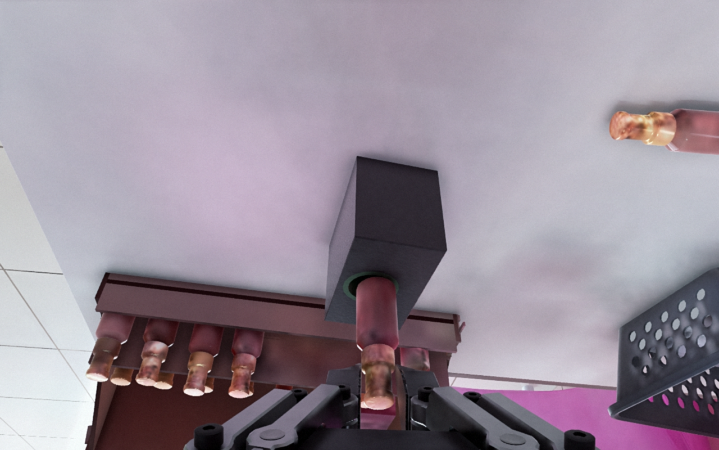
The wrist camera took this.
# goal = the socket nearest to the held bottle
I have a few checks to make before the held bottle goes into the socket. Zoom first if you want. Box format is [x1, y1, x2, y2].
[250, 250, 450, 450]
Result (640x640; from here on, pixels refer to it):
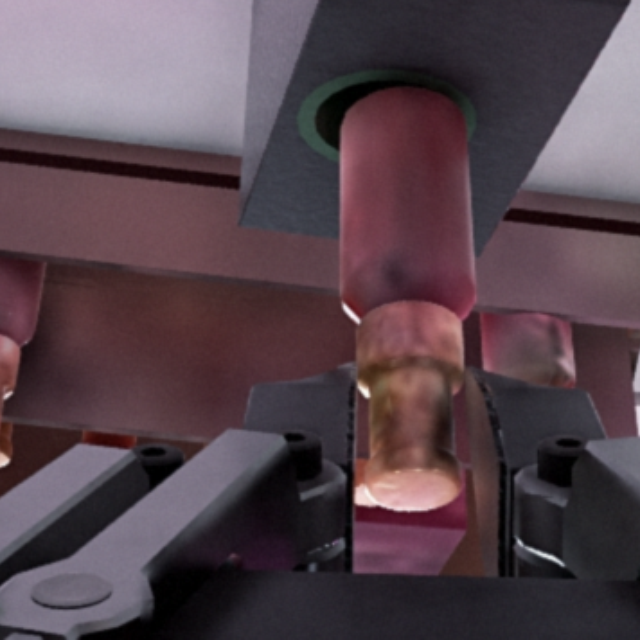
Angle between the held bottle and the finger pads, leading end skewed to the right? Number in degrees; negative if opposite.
-1.2
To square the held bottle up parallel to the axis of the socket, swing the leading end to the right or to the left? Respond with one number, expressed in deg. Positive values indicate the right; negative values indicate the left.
1.2
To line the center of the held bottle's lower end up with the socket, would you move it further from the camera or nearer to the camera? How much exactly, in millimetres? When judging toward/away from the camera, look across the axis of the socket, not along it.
3.8 mm further
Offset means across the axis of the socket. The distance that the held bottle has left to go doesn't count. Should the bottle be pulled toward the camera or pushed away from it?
pushed
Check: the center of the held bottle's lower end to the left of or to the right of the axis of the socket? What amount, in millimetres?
2.6 mm right
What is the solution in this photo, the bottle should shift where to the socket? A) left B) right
A
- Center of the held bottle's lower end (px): [403, 118]
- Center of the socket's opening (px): [386, 122]
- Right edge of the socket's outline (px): [459, 122]
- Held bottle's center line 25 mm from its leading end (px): [408, 264]
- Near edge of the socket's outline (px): [386, 79]
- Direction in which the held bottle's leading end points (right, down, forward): [-0.01, -0.74, 0.67]
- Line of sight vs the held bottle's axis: 54.7 degrees
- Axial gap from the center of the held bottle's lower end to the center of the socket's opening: 1.9 mm
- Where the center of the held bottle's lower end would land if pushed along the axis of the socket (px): [403, 107]
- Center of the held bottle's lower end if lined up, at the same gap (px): [386, 132]
